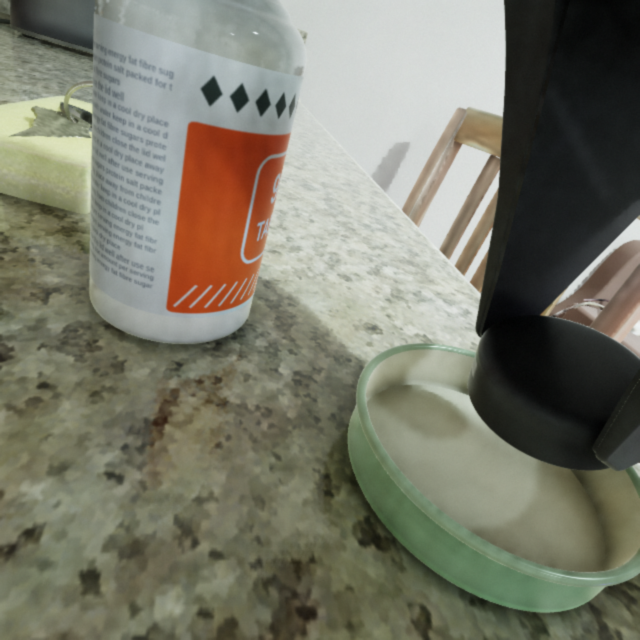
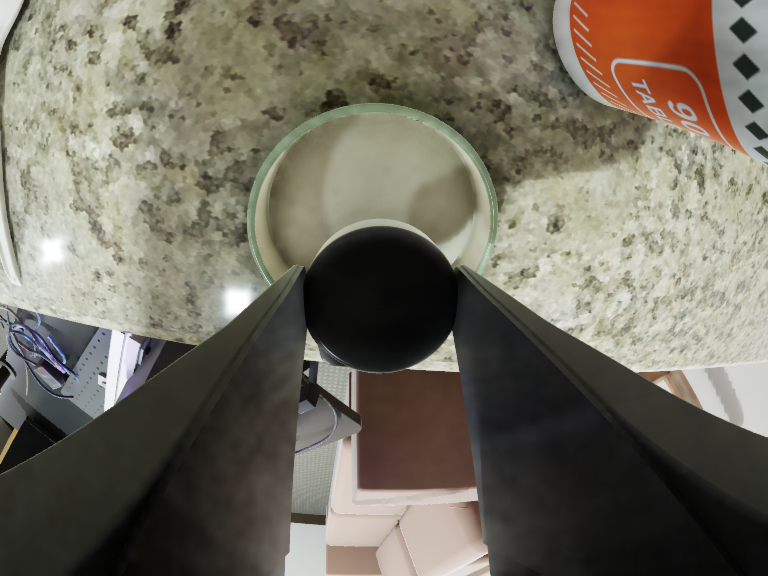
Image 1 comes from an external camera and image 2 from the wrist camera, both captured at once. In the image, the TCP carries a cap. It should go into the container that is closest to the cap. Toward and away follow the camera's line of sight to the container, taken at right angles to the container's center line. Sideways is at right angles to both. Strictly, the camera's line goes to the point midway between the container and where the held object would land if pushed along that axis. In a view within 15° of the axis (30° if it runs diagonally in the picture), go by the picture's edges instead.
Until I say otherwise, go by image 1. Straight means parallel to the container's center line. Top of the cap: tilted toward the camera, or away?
Toward
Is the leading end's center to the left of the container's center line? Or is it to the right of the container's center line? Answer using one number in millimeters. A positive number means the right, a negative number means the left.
+5.4
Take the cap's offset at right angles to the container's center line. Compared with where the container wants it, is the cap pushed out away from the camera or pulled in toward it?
Pushed out
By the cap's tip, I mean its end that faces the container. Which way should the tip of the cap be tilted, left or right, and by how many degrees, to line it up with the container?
Left, 6 degrees
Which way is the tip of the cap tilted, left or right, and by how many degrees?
Right, 6 degrees
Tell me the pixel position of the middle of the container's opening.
(499,430)
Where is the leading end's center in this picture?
(547,403)
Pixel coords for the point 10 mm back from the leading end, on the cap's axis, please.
(562,374)
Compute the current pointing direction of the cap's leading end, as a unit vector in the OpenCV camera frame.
[-0.05, 0.80, 0.60]
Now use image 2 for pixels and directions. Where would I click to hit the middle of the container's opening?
(374,236)
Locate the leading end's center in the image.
(379,288)
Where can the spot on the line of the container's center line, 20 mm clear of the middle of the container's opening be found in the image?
(377,273)
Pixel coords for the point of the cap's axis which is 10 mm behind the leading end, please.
(380,302)
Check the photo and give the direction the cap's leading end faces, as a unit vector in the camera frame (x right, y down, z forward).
[-0.04, -0.35, 0.93]
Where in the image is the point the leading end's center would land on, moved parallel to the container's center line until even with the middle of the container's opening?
(378,274)
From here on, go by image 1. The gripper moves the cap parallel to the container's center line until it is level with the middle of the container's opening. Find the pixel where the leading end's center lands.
(533,424)
